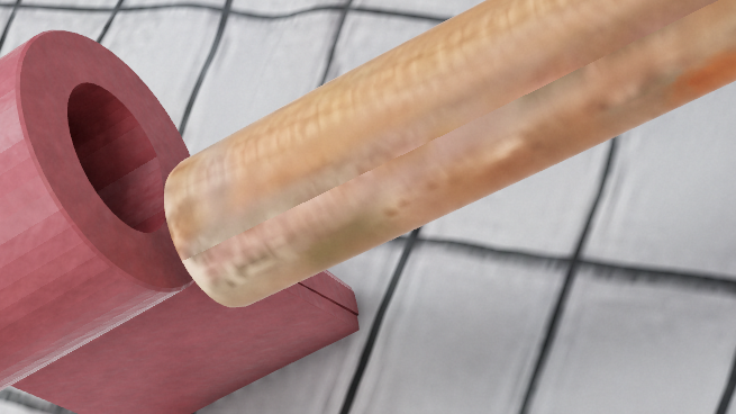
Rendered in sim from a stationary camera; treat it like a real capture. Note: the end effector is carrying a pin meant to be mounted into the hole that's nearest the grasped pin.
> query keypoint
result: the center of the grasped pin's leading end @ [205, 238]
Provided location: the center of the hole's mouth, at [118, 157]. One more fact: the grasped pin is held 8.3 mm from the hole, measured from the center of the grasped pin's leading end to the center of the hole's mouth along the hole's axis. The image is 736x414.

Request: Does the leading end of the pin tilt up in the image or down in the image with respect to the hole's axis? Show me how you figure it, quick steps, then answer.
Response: Leading end at [205, 238]
50 mm back along its center line: [460, 111]
If it were straight, that would be at [454, 97]
The difference has a component of 15.0 px down in the image
At about 6.49 px/mm, that's 15.0 / 6.49 = 2.3 mm
Its rear end leans asin(2.3 / 50) = 3° that way, so its leading end points up in the image
Answer: up
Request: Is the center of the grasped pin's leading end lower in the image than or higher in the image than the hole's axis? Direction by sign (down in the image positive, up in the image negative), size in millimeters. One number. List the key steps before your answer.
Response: Leading end at [205, 238], hole at [118, 157]
Gap along the axis ≈ 8.3 mm
Pushed straight in, it lands at [166, 260]
Its miss has a component of 113.3 px down in the image
Scale that way ≈ 5.99 px/mm
Offset = 113.3 / 5.99 = 18.9 mm
Answer: 18.9
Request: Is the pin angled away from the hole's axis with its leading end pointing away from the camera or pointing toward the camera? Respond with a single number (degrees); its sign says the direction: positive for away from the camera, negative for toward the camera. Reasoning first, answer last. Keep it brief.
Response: If it were straight, the pin would be seen about 62° from end-on
It's seen about 61° from end-on
Its rear end leans 62 - 61 = 1° toward the camera, so its leading end points away from the camera
Answer: 1
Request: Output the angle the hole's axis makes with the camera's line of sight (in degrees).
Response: 61°
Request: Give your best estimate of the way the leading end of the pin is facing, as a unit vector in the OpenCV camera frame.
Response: [-0.79, 0.42, 0.45]
